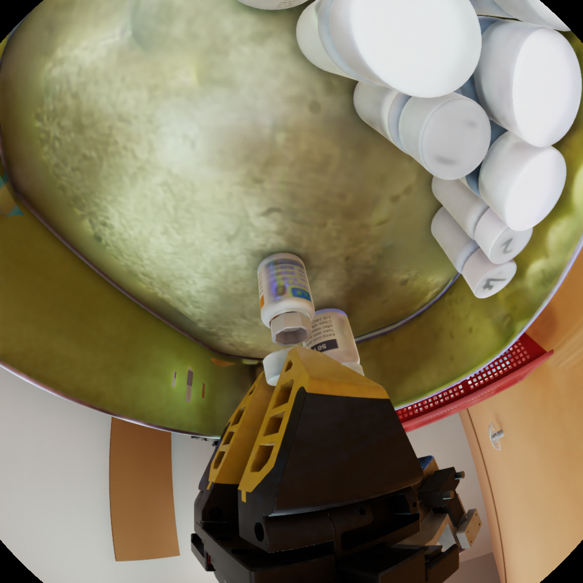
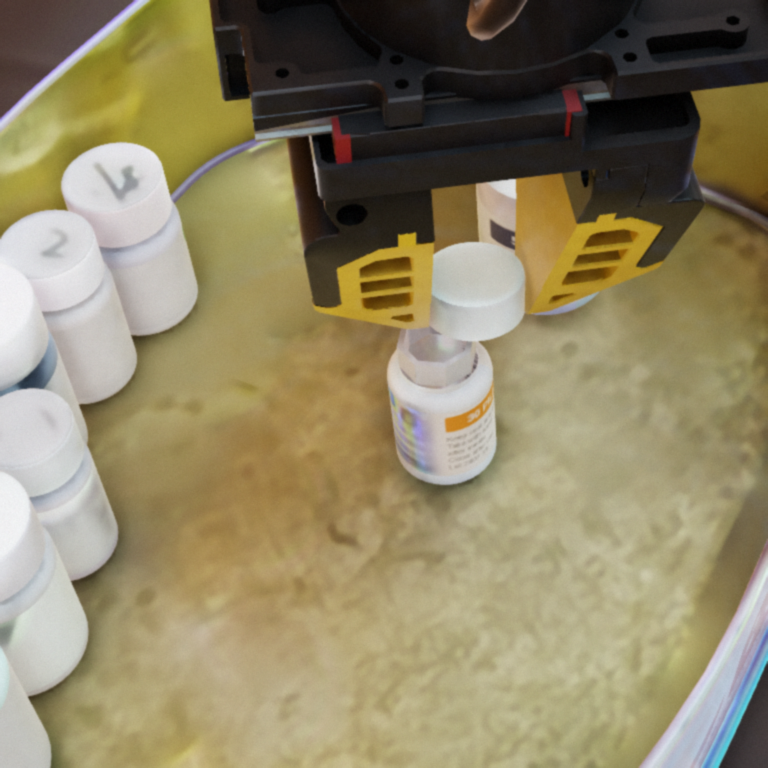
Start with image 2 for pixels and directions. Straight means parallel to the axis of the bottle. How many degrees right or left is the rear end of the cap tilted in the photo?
2° right.
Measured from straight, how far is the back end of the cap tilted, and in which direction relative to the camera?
7°, away from the camera
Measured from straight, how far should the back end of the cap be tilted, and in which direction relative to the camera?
7°, toward the camera
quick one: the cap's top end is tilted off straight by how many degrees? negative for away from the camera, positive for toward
-7°
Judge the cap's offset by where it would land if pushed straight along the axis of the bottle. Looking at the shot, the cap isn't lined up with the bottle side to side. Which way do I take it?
Left
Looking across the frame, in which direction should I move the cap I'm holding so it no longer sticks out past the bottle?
To the left.
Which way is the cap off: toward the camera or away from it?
Away from the camera, 3.8 mm.
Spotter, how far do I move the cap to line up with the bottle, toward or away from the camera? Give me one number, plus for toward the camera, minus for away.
+3.8 mm
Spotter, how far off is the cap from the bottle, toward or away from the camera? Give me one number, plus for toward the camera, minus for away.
-3.8 mm
